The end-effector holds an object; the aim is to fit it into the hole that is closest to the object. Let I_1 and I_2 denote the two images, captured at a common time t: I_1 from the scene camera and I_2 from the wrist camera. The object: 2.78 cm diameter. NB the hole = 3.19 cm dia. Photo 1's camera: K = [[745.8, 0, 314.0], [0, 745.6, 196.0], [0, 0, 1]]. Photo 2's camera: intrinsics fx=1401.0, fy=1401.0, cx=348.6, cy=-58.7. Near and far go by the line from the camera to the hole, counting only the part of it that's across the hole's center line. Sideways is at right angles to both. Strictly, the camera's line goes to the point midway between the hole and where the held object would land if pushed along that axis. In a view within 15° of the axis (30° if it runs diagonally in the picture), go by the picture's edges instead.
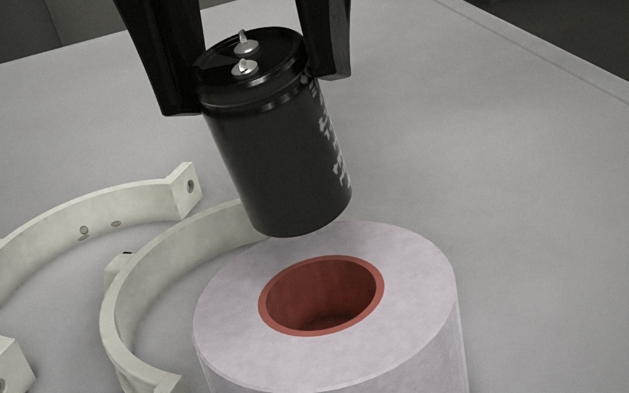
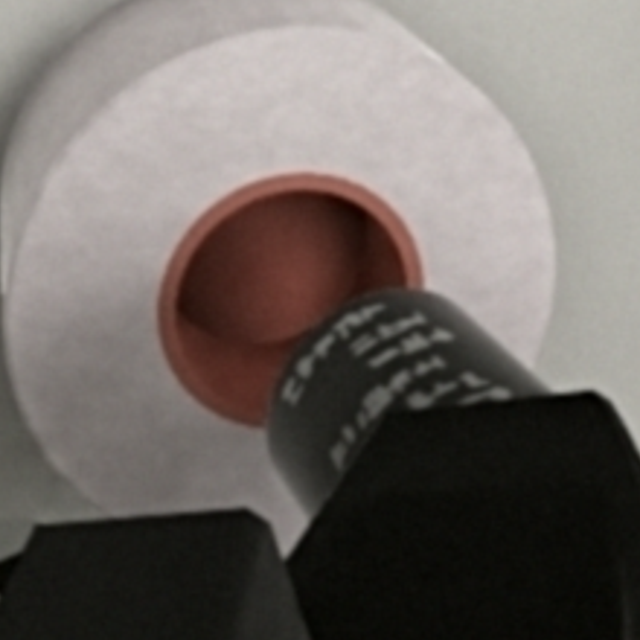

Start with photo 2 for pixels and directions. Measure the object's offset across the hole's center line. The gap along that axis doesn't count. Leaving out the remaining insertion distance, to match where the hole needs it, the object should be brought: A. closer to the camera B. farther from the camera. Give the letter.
B
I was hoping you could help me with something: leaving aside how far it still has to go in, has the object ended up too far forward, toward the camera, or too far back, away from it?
forward
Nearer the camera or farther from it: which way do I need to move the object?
Farther from it.
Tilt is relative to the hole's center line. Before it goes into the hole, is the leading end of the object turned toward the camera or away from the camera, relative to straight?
toward
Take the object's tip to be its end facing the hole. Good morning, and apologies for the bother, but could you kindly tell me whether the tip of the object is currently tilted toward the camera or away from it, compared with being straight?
Toward
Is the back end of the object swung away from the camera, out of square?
Yes
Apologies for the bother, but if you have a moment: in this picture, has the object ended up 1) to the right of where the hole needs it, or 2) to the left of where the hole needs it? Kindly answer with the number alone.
1
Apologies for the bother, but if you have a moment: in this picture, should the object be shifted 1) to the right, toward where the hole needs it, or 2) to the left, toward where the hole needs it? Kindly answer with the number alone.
2
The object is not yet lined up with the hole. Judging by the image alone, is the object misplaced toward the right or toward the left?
Toward the right
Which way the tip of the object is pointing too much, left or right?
It points too much to the left.
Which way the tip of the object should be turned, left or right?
It should be turned to the right.
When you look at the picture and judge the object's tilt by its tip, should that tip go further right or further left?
The tip should go further right.
